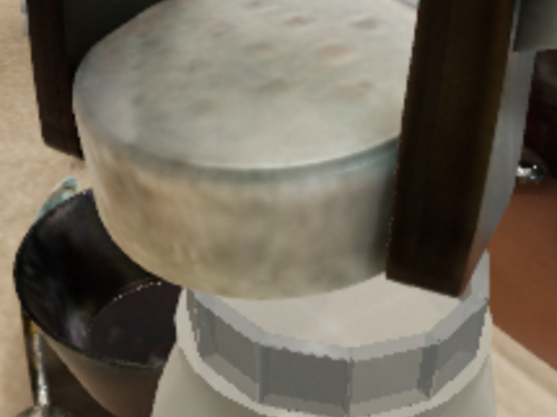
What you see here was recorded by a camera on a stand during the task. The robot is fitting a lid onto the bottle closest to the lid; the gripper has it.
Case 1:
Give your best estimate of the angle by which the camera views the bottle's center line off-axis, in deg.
55

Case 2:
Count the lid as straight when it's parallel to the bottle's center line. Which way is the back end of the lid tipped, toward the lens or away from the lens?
Toward the lens

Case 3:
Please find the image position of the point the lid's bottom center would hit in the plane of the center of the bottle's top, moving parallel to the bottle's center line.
[274, 230]

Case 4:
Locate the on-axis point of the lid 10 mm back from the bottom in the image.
[270, 98]

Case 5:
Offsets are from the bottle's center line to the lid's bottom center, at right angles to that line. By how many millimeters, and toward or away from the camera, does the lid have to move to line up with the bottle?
4.0 mm toward the camera.

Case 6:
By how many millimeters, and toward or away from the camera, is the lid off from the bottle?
4.0 mm away from the camera.

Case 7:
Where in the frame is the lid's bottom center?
[275, 173]

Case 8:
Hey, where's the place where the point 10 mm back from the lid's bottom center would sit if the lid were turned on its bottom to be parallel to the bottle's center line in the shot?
[277, 92]

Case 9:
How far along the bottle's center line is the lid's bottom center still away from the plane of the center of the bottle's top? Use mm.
7.9 mm

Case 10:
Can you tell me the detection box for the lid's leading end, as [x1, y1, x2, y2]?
[98, 84, 456, 306]

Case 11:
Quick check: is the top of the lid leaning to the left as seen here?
Yes.

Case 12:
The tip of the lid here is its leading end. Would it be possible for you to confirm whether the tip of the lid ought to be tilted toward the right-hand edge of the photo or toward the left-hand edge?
It ought to be tilted toward the left-hand edge.

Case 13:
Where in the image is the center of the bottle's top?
[338, 253]
